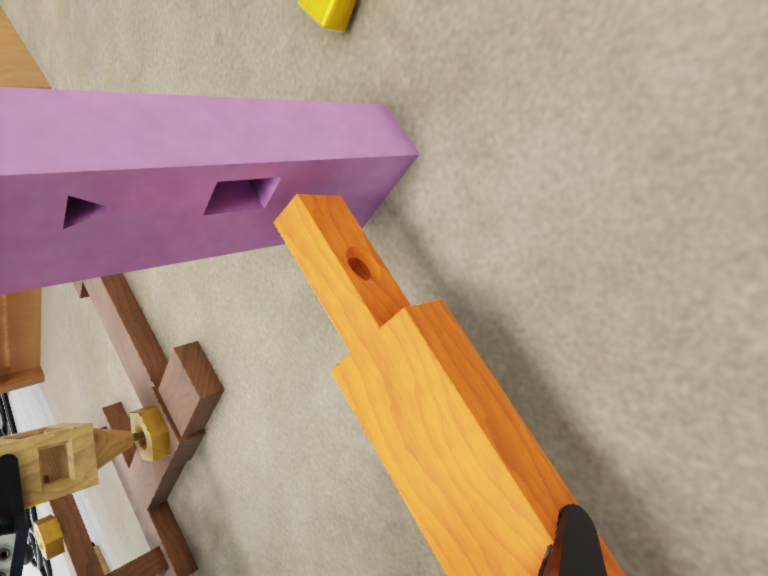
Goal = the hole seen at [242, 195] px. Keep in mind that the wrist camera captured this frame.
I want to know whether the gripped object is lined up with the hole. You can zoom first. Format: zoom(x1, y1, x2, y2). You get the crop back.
zoom(140, 140, 430, 430)
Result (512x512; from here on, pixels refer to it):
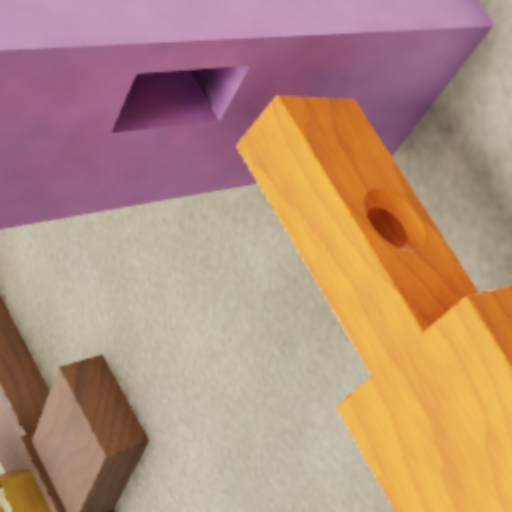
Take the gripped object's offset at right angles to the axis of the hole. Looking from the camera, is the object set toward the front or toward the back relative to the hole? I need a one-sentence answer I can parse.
It is set toward the back.
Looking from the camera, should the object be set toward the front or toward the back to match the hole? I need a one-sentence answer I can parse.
It should be set toward the front.
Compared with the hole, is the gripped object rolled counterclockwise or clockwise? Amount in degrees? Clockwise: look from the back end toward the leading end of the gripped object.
11° clockwise
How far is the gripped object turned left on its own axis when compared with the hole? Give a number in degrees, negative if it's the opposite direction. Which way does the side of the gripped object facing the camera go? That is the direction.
-11
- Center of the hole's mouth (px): (181, 98)
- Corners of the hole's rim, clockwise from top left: (136, 73), (250, 65), (220, 120), (111, 133)
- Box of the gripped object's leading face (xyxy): [234, 94, 354, 145]
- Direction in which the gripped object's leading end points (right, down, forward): [-0.52, -0.81, 0.27]
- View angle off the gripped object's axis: 63°
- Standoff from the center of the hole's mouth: 7.1 mm
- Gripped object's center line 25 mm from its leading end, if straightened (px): (373, 248)
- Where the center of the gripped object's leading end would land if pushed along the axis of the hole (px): (275, 86)
